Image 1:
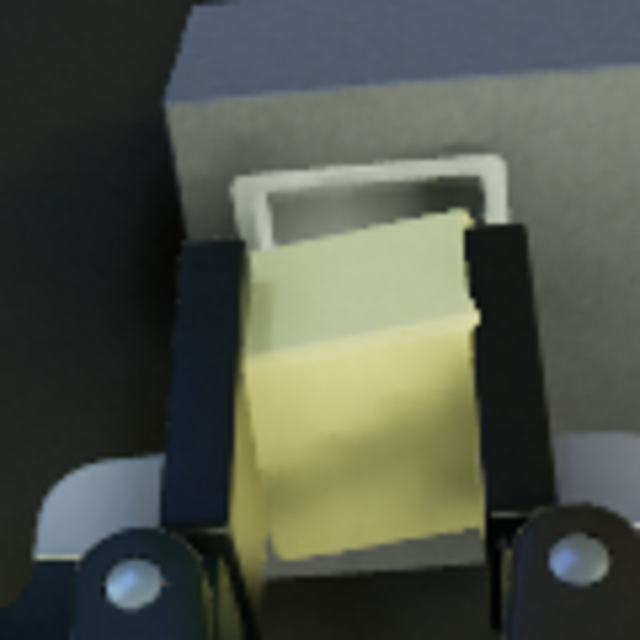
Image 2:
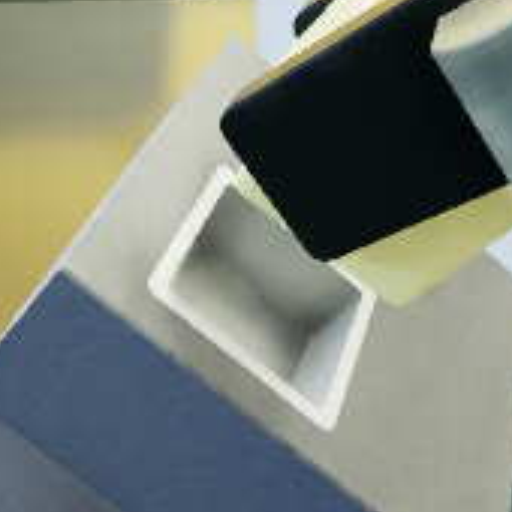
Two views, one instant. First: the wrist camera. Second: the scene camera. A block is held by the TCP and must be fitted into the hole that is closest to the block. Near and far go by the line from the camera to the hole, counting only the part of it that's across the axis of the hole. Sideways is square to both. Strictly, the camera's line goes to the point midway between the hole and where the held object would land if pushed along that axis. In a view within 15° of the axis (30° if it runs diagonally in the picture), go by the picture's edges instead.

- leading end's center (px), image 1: (372, 328)
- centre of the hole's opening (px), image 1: (378, 280)
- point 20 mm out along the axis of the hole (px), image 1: (379, 369)
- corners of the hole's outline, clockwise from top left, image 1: (252, 192), (485, 172), (497, 362), (280, 379)
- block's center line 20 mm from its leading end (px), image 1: (372, 438)
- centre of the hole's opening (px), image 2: (272, 290)
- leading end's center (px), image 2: (330, 186)
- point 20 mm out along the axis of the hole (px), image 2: (364, 209)
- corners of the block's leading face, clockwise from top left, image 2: (268, 68), (414, 183), (398, 315), (228, 191)
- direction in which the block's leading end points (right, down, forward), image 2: [-0.55, 0.46, 0.70]
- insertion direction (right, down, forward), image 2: [-0.53, 0.48, 0.70]
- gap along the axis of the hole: 19.5 mm
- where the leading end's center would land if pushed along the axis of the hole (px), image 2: (244, 268)
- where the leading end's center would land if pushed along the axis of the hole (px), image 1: (372, 243)
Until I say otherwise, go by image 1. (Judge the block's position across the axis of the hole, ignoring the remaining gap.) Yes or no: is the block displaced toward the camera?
Yes
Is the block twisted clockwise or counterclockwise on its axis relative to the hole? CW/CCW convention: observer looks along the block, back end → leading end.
counterclockwise
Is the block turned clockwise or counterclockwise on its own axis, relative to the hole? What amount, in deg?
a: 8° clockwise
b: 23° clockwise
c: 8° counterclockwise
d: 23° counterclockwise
c
